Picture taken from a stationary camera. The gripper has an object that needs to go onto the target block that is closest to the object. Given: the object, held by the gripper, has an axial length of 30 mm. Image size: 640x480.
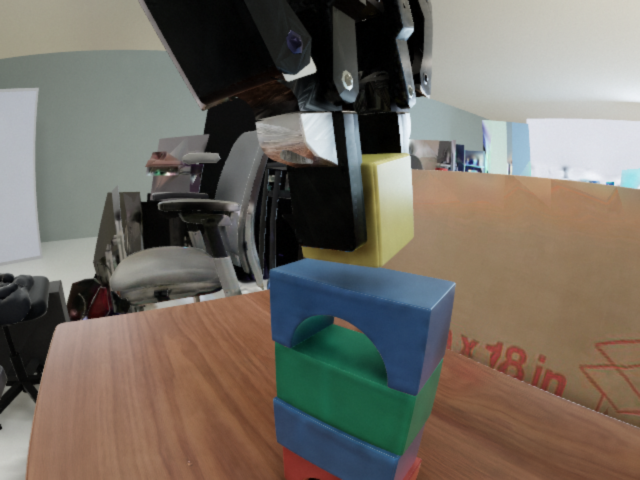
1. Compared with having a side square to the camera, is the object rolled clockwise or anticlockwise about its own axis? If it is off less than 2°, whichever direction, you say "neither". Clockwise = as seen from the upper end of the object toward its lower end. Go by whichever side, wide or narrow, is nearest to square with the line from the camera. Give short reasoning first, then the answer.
Across its lower end, its midline runs from (325, 243) to (400, 252)
Square to the camera, that would run from (318, 251) to (402, 244)
So it's rolled about 30° clockwise
Final answer: Clockwise
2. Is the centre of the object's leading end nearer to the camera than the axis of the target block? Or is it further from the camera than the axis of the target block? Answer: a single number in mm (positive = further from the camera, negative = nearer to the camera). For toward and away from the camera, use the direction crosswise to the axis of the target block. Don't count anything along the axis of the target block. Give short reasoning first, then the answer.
Lower end at (360, 247), target block at (360, 275)
Gap along the axis ≈ 9.6 mm
Pushed straight on, it lands at (359, 275)
Its miss has a component of 0.4 px further from the camera
Scale that way ≈ 0.87 px/mm
Offset = 0.4 / 0.87 = 0.5 mm
Final answer: 0.5
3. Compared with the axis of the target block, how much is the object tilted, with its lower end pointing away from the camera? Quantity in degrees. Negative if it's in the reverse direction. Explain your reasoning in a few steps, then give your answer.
If it were straight, the object would be seen about 77° from end-on
It's seen about 70° from end-on
Its upper end leans 77 - 70 = 7° nearer to the camera, so its lower end points further from the camera
Final answer: 7
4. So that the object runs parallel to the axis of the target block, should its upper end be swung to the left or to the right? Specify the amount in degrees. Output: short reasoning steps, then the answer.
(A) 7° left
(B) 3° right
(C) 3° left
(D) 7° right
Lower end at (360, 247)
10 mm back along its center line: (358, 219)
If it were straight, that would be at (361, 218)
The difference has a component of 3.5 px to the left
At about 3.04 px/mm, that's 3.5 / 3.04 = 1.2 mm
Its upper end leans asin(1.2 / 10) = 7° that way, so its lower end points to the right
Final answer: D
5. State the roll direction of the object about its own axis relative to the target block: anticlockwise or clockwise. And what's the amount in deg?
1° anticlockwise
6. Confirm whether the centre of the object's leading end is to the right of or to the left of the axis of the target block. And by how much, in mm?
0.5 mm left
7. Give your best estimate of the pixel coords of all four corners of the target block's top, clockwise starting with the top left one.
(267, 269), (316, 254), (456, 280), (430, 309)
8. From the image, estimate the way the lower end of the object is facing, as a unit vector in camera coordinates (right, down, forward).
[0.12, 0.94, 0.31]
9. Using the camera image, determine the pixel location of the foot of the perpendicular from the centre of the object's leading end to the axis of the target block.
(362, 248)
